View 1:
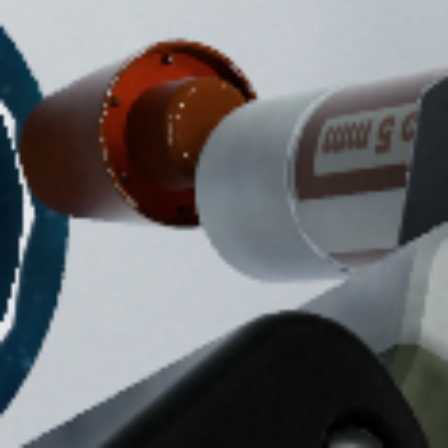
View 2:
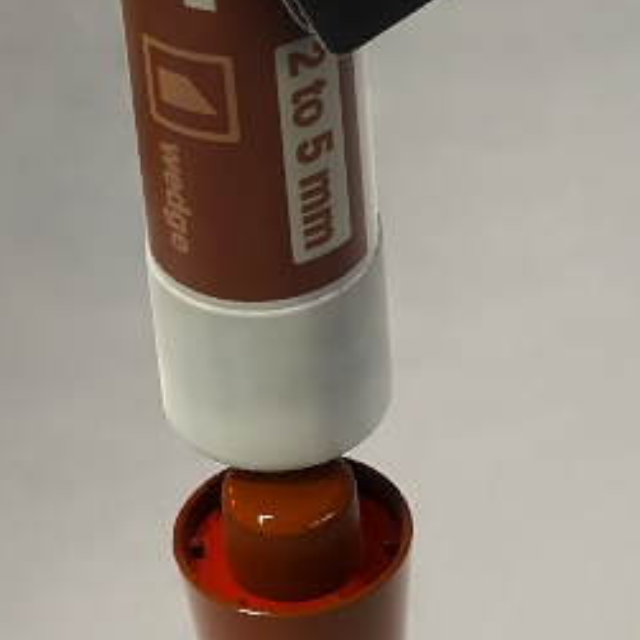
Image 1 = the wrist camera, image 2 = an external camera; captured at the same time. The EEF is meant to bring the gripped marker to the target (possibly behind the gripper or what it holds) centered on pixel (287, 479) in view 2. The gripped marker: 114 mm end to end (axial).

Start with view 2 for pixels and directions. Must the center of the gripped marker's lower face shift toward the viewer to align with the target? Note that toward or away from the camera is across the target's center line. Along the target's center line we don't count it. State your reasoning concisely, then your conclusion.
View 2: leading end at [278, 394], target at [287, 479]
View 1: leading end at [274, 190], target at [214, 128]
Let g be the gap along the axis, d the offset away from view 2's camera, and s the offset to the right in view 2
s ≈ 0.1 mm
In view 2 it looks 6.8 mm out along the axis: 0.74 g + 0.68 d = 6.8
In view 1 it looks 7.1 mm across the axis (down is positive): 0.83 d + 0.55 s = 7.1
Solving: g = 1.4 mm, d = 8.5 mm
=> Yes

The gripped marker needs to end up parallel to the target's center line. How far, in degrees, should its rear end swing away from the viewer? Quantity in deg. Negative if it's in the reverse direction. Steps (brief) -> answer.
If it were straight, the gripped marker would be seen about 48° from end-on
It's seen about 48° from end-on
Its rear end leans 48 - 48 = 0°
=> 0
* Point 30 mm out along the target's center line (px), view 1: [398, 94]
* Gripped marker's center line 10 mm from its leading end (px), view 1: [330, 183]
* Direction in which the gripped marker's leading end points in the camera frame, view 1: [-0.63, 0.14, 0.77]
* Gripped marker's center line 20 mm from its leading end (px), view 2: [260, 199]
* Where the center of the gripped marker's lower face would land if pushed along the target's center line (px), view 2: [280, 407]
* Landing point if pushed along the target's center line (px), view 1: [266, 191]

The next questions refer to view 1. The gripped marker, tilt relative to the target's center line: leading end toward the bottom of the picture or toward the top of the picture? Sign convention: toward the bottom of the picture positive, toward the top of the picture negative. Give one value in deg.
0

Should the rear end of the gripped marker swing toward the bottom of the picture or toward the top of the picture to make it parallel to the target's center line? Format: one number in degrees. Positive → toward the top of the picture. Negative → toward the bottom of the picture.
0

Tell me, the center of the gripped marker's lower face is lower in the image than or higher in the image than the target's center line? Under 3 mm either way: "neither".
Lower
